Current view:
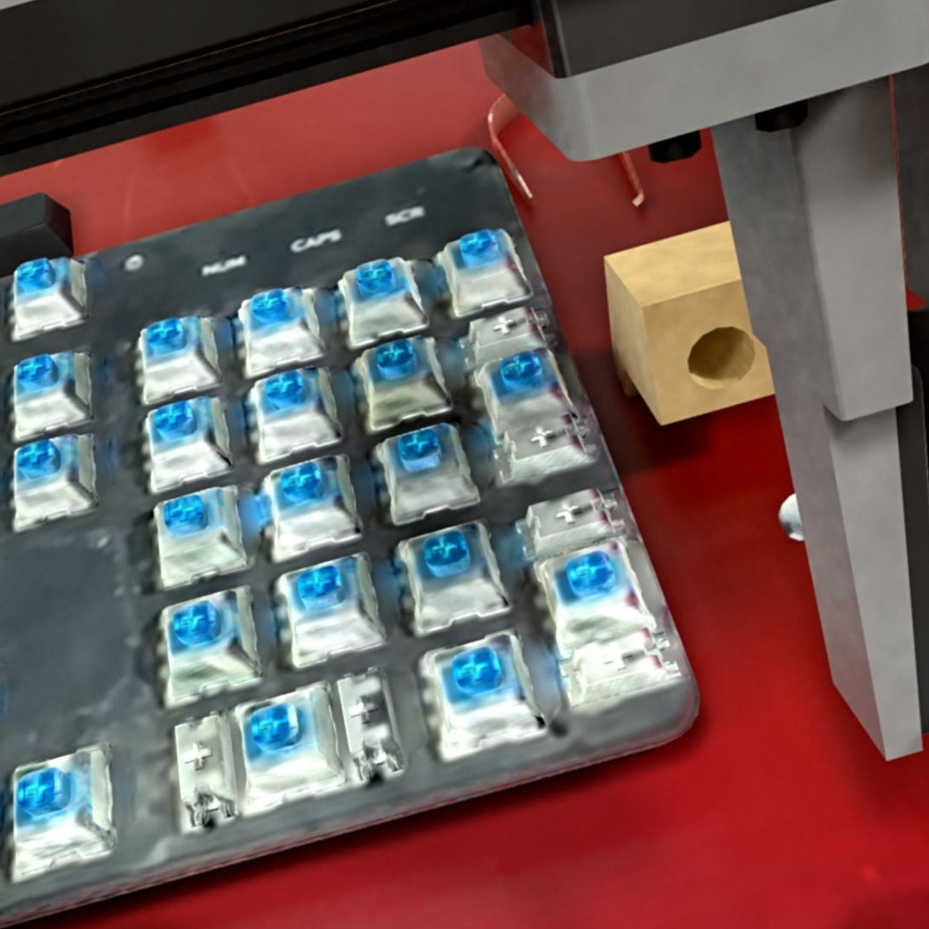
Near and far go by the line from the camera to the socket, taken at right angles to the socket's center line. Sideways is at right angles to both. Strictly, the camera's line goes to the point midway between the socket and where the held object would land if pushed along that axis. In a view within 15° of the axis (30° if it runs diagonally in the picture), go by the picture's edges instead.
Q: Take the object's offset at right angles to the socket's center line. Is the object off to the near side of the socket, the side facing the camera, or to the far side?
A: far
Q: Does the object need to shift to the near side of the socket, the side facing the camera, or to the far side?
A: near
